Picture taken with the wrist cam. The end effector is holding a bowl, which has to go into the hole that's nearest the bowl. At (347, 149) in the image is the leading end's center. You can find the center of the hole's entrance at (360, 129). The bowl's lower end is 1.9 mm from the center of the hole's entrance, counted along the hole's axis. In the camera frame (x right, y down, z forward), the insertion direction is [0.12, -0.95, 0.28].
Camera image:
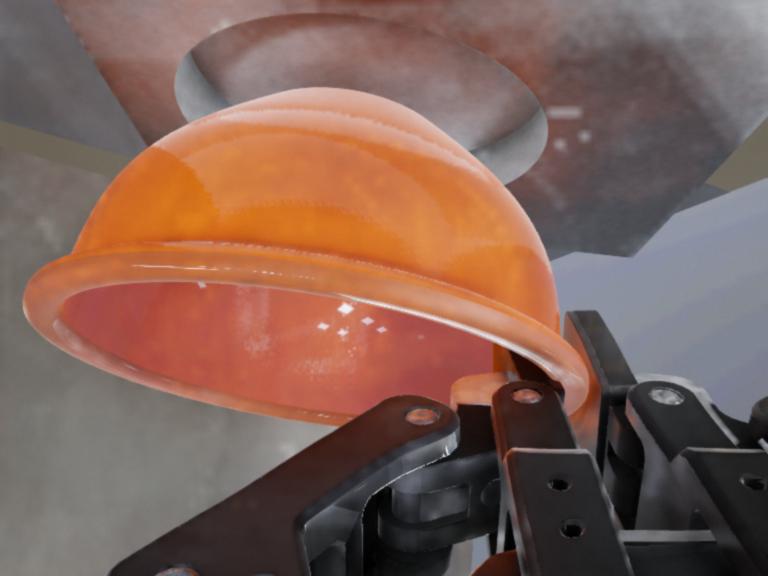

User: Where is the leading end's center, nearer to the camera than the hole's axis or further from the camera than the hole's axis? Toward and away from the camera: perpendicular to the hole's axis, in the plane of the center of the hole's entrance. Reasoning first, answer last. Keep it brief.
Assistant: Leading end at (347, 149), hole at (360, 129)
Gap along the axis ≈ 1.9 mm
Pushed straight in, it lands at (348, 141)
Its miss has a component of 14.2 px further from the camera
Scale that way ≈ 2.09 px/mm
Offset = 14.2 / 2.09 = 6.8 mm
Final answer: Further
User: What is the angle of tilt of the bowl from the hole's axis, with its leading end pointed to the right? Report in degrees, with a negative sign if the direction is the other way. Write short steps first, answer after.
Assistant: Leading end at (347, 149)
50 mm back along its center line: (310, 362)
If it were straight, that would be at (315, 366)
The difference has a component of 4.9 px to the left
At about 4.89 px/mm, that's 4.9 / 4.89 = 1.0 mm
Its back end leans asin(1.0 / 50) = 1° that way, so its leading end points to the right
Final answer: 1
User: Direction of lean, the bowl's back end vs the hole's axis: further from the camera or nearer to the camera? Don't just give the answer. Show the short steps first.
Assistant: Leading end at (347, 149)
50 mm back along its center line: (310, 362)
If it were straight, that would be at (315, 366)
The difference has a component of 3.0 px nearer to the camera
At about 0.86 px/mm, that's 3.0 / 0.86 = 3.5 mm
Its back end leans asin(3.5 / 50) = 4° that way, so its leading end points further from the camera
Final answer: Nearer
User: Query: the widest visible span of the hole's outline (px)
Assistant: 376 px
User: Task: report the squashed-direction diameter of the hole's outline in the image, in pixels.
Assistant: 182 px
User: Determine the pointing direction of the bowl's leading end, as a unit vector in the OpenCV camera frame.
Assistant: [0.13, -0.93, 0.35]
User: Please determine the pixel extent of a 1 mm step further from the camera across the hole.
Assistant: 2.2
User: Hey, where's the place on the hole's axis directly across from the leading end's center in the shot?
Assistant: (359, 137)
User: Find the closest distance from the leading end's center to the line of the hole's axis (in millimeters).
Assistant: 7.2 mm
